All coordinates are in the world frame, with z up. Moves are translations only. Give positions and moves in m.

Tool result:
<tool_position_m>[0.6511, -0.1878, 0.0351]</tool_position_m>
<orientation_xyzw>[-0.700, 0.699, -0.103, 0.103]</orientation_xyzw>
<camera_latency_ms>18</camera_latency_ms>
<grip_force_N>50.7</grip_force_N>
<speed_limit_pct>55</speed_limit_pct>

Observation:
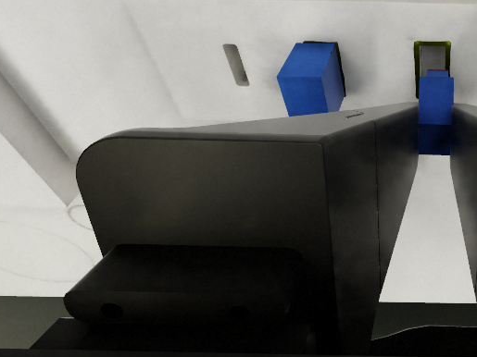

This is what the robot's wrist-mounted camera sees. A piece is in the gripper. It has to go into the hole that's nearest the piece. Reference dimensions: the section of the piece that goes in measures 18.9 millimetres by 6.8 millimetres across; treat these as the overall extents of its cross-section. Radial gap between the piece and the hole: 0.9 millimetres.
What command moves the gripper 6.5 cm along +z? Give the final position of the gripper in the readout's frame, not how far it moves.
[0.6511, -0.1878, 0.1001]
